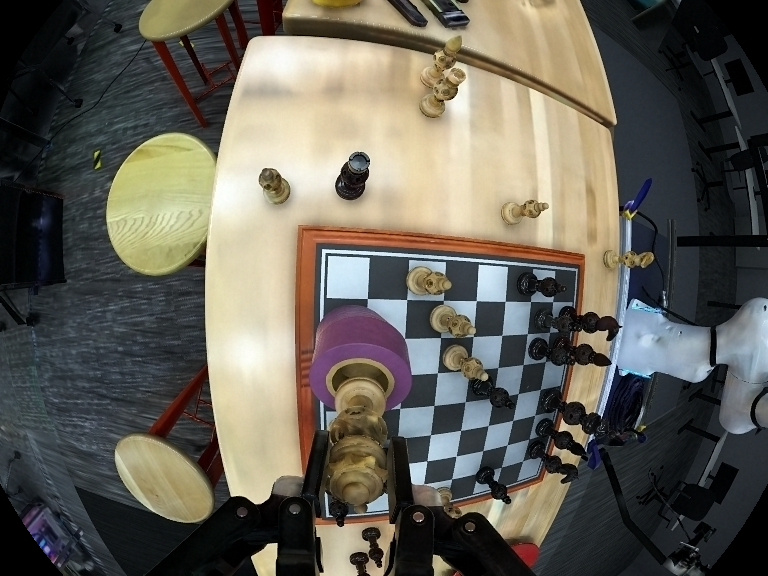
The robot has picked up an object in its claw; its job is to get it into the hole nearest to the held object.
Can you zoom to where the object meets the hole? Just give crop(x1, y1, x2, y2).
crop(170, 306, 440, 576)
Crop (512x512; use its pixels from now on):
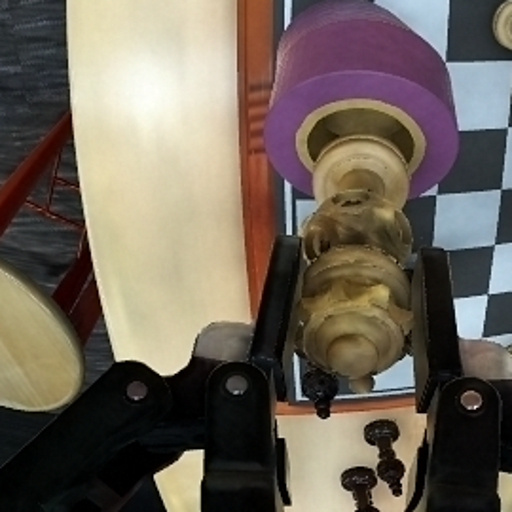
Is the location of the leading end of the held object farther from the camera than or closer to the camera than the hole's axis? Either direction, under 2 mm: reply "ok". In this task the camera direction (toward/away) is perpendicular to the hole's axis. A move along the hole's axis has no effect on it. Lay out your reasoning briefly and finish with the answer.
Leading end at (361, 177), hole at (360, 148)
Gap along the axis ≈ 10.2 mm
Pushed straight in, it lands at (362, 158)
Its miss has a component of 9.8 px farther from the camera
Scale that way ≈ 1.77 px/mm
Offset = 9.8 / 1.77 = 5.5 mm
Answer: Farther
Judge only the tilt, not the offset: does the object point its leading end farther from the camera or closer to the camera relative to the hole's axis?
Farther
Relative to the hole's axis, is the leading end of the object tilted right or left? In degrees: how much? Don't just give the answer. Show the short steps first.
Leading end at (361, 177)
50 mm back along its center line: (362, 237)
If it were straight, that would be at (358, 292)
The difference has a component of 2.7 px right
At about 3.32 px/mm, that's 2.7 / 3.32 = 0.8 mm
Its tail end leans asin(0.8 / 50) = 1° that way, so its leading end points left
Answer: Left, 1°
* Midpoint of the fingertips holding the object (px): (360, 262)
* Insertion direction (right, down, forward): [-0.03, -0.46, 0.89]
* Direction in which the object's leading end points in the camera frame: [-0.08, 0.01, 1.00]
